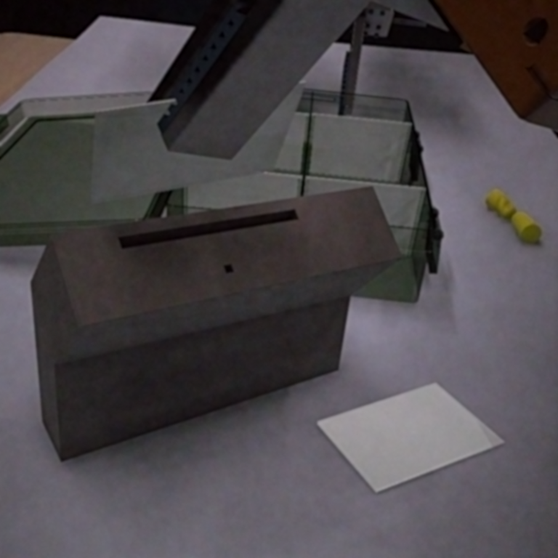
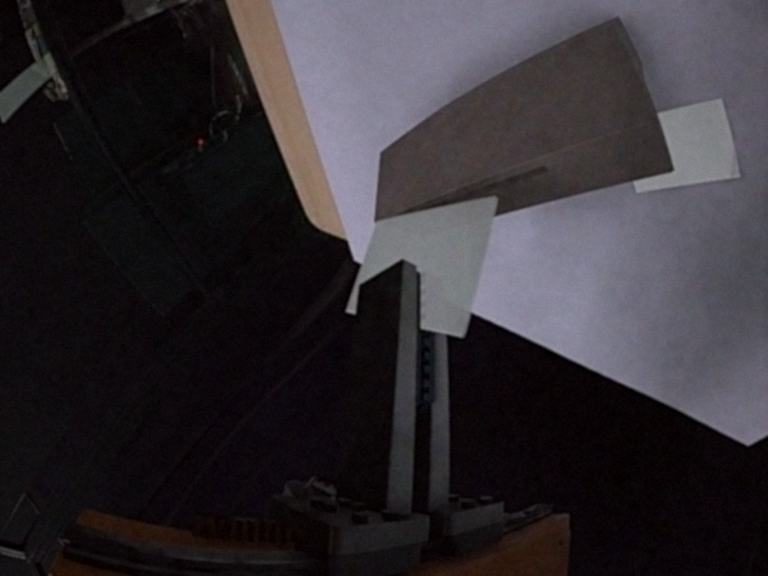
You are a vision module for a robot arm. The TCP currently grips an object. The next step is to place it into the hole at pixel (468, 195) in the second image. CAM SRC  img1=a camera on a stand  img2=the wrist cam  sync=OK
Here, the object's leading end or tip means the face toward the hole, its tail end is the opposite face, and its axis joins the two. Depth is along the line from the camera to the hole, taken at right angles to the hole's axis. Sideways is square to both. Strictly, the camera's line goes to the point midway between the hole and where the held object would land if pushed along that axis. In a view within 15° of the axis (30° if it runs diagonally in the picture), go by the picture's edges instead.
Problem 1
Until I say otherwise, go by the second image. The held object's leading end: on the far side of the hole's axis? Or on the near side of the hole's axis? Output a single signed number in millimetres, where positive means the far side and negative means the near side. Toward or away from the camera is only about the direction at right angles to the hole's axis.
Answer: -2.9
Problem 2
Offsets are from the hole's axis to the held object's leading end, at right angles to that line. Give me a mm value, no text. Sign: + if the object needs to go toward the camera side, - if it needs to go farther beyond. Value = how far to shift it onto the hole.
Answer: -2.9
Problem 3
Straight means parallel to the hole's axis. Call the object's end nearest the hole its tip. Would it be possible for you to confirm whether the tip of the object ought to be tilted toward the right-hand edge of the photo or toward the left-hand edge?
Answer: It ought to be tilted toward the left-hand edge.
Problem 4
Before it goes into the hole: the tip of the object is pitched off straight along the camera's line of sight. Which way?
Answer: Away from the lens
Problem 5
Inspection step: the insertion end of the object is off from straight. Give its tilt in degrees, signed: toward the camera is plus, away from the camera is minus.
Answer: -3.5°
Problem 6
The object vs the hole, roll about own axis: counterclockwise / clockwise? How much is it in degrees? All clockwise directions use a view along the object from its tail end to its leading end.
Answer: Clockwise, 0.7°
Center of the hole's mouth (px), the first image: (214, 227)
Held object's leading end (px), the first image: (186, 185)
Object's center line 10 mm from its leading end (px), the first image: (191, 165)
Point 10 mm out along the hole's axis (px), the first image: (225, 214)
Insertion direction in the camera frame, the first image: [-0.42, 0.37, 0.83]
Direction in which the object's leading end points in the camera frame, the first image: [-0.25, 0.52, 0.81]
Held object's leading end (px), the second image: (426, 210)
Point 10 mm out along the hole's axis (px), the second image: (468, 221)
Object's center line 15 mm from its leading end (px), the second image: (414, 249)
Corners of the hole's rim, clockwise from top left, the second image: (407, 215), (543, 165), (550, 171), (414, 217)
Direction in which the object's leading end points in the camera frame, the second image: [0.29, -0.94, 0.16]
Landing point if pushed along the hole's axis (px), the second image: (427, 190)
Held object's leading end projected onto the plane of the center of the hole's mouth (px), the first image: (178, 196)
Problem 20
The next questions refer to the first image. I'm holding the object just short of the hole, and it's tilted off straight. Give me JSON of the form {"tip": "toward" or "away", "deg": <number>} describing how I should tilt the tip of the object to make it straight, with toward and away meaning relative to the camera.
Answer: {"tip": "away", "deg": 2.1}
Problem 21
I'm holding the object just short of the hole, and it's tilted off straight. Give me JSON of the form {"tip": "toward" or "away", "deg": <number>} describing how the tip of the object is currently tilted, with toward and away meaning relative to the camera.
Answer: {"tip": "toward", "deg": 2.1}
